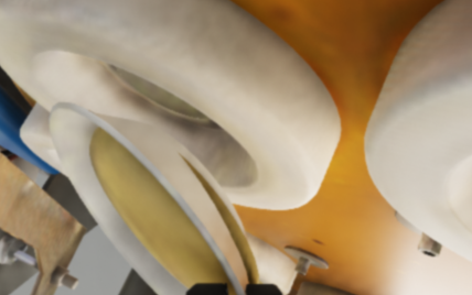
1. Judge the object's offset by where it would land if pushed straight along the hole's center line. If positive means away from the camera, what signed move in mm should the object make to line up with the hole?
+11.5 mm
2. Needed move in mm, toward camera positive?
-11.5 mm
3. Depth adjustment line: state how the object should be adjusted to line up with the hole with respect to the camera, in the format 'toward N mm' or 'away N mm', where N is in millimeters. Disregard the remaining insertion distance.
away 11.5 mm
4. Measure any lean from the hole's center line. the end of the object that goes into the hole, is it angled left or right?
right
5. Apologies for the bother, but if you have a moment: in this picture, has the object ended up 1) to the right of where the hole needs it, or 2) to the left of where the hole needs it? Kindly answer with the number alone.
1
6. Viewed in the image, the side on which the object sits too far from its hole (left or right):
Right
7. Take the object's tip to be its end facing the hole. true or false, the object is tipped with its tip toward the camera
false
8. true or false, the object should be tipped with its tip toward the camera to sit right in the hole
true
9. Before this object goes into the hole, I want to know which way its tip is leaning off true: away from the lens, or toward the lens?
Away from the lens
